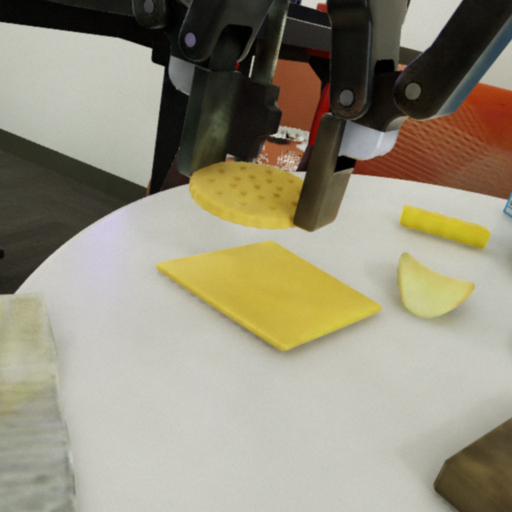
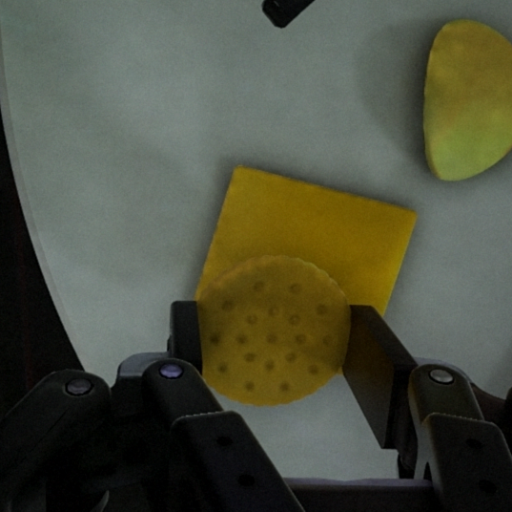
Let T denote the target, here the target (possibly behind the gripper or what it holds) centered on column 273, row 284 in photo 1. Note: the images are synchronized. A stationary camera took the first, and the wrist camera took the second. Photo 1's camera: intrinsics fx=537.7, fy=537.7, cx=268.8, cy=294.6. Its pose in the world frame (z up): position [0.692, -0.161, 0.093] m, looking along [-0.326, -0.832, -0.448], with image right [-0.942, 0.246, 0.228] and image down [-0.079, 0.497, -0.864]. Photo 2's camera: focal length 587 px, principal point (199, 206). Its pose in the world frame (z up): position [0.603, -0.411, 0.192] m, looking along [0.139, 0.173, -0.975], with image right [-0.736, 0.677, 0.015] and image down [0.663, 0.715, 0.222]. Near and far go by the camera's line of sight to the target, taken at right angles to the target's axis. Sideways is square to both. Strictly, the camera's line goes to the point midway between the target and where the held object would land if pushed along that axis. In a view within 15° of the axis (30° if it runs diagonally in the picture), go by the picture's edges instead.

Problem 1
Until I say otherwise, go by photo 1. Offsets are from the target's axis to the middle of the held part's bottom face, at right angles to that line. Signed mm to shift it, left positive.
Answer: -14.7 mm
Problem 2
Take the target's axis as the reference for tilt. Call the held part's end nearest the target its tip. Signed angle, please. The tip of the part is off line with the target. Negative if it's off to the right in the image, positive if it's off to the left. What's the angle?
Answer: -2°
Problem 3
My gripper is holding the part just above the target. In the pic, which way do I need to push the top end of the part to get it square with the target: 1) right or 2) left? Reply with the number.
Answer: 1
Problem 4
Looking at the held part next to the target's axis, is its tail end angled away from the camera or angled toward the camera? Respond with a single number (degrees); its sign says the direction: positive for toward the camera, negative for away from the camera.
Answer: 7
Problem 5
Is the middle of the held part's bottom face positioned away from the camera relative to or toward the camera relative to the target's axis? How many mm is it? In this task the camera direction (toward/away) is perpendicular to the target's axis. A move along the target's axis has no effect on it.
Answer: 1.6 mm away
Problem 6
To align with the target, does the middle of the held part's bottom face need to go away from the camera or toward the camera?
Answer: Toward
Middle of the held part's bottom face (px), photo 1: (254, 197)
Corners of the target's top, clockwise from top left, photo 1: (155, 260), (268, 239), (385, 305), (281, 350)
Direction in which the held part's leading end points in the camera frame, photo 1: [-0.19, 0.81, 0.56]
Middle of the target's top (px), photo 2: (298, 278)
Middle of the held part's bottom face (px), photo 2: (268, 329)
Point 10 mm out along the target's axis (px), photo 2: (304, 288)
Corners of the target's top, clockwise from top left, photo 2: (231, 162), (421, 212), (360, 383), (181, 341)
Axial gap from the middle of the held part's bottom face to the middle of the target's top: 31.1 mm
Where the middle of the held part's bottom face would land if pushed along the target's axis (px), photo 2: (256, 290)
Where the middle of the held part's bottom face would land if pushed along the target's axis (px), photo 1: (237, 273)
